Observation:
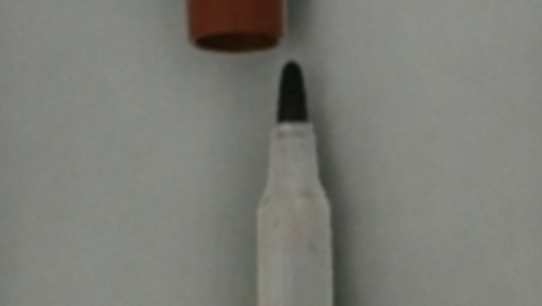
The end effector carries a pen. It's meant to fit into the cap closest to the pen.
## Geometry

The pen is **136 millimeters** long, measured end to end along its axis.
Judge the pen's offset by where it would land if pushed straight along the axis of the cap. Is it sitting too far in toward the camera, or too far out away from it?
Too far out away from it

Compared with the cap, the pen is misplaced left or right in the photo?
Right
